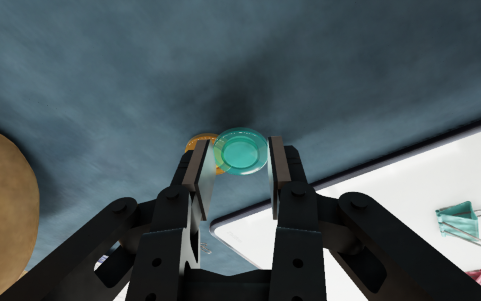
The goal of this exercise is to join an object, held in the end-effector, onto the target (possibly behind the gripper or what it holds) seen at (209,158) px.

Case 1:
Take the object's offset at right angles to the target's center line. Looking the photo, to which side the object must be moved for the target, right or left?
Left
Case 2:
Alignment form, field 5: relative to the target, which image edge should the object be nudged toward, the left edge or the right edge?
Left edge
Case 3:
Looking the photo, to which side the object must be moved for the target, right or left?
Left
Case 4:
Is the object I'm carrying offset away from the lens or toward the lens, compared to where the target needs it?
It's offset toward the lens.
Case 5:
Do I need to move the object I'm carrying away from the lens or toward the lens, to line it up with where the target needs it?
I need to move it away from the lens.
